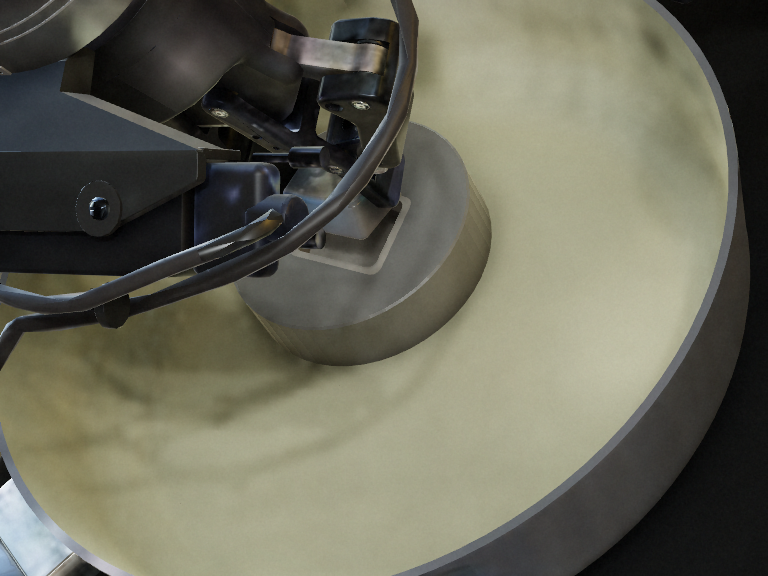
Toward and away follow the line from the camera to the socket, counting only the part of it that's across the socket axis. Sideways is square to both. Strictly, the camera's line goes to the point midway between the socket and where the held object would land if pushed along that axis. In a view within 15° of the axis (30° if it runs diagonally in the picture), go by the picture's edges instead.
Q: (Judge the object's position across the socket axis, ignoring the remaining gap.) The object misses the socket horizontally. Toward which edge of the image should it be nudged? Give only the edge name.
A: left

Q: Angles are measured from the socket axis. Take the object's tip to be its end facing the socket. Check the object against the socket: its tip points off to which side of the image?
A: Left

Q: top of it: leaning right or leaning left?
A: right

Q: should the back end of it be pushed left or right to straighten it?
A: left

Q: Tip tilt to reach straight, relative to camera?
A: 12° away from the camera.

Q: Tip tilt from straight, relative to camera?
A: 12° toward the camera.

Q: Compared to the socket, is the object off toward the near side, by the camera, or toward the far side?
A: Toward the near side, 1.9 mm.
